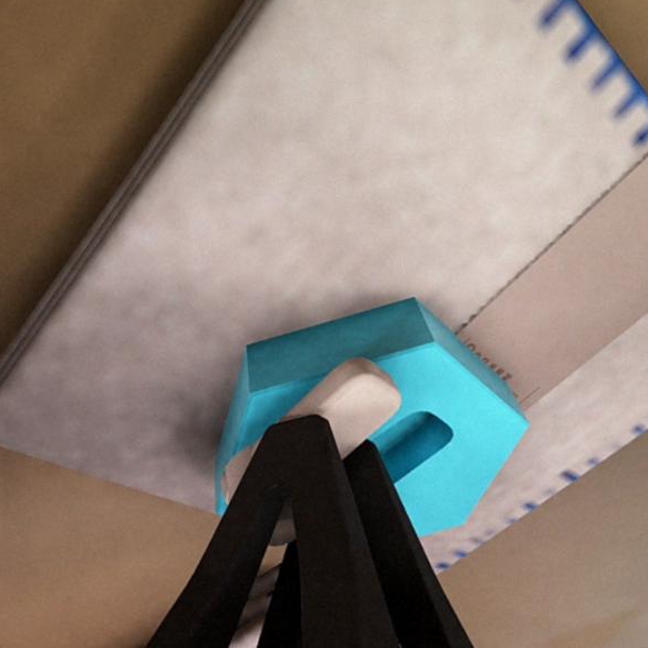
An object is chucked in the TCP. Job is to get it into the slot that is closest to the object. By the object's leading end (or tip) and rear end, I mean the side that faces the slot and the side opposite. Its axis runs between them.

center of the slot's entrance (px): (373, 470)
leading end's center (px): (303, 429)
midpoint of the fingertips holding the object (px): (322, 431)
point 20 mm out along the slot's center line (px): (389, 534)
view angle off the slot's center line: 52 deg
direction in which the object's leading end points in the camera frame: [-0.31, -0.60, 0.74]
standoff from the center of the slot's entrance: 5.8 mm

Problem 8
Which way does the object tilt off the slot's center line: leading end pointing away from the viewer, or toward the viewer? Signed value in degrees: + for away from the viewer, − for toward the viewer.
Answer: -1

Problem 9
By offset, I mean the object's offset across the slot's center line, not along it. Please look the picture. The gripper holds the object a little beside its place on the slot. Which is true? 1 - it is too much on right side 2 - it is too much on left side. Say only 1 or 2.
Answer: 2

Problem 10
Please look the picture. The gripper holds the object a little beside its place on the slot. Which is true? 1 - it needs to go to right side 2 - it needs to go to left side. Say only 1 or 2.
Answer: 1

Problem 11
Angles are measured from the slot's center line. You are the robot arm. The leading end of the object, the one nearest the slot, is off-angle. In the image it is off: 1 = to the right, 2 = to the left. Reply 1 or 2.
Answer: 2

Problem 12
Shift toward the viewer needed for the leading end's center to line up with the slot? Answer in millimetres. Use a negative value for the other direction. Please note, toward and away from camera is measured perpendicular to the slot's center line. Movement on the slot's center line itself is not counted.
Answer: -27.5

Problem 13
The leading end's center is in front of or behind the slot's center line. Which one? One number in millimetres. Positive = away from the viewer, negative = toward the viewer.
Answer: -27.5
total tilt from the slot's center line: 8 deg
